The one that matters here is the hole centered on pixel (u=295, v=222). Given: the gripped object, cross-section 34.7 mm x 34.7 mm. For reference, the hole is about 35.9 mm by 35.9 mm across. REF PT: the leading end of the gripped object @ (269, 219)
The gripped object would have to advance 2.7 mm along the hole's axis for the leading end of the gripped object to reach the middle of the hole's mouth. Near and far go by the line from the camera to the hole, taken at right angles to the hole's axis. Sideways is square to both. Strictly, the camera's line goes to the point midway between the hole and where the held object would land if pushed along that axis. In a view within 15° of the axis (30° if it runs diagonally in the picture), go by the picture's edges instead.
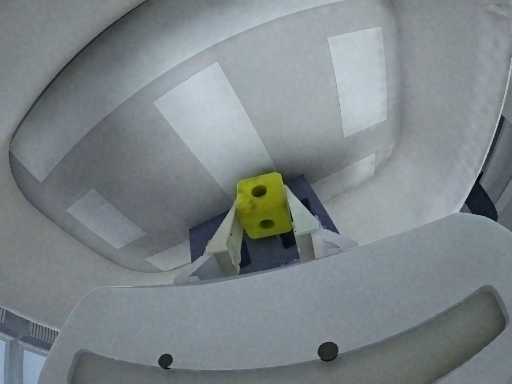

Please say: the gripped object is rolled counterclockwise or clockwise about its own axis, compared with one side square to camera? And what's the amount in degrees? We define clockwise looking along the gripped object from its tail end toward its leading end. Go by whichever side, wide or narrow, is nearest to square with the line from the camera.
11° clockwise

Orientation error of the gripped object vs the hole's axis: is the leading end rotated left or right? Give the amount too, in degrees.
7° left

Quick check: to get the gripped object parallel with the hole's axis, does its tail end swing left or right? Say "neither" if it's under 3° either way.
Left

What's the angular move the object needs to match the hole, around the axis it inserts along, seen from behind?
11 degrees counterclockwise

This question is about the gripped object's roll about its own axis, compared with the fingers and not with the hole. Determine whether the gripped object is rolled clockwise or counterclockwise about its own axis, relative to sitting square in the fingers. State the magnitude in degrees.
2° clockwise

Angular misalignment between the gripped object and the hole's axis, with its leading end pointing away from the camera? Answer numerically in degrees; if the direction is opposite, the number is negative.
0

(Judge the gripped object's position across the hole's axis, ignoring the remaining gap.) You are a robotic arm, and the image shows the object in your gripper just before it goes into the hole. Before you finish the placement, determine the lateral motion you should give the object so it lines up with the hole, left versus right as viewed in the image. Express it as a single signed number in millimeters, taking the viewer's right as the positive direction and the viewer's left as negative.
+17.2 mm

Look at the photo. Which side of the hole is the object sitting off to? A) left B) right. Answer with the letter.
A

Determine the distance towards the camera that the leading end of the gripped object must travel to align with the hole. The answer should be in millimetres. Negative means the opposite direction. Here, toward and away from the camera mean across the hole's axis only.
+13.6

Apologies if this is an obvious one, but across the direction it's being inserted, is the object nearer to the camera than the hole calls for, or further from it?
further
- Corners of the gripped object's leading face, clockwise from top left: (249, 207), (286, 199), (293, 231), (250, 240)
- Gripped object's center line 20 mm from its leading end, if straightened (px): (261, 205)
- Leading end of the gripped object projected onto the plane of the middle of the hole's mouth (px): (270, 220)
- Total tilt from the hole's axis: 7°
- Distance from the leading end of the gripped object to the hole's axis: 21.9 mm
